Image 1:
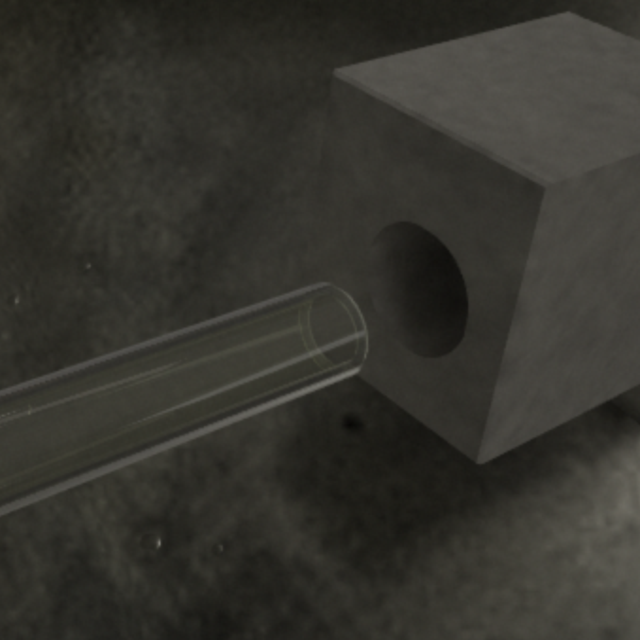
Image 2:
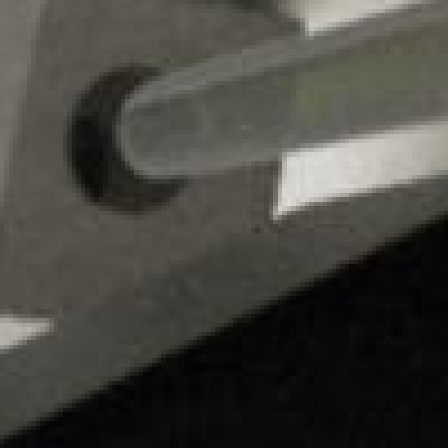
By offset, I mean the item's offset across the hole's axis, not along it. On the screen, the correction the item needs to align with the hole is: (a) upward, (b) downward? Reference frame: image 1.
(a) upward

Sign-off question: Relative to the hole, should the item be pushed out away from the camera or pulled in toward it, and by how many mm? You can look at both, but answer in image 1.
Out away from the camera, 1.6 mm

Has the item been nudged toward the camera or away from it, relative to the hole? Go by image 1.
Toward it

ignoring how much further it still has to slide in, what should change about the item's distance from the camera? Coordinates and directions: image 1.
make it farther
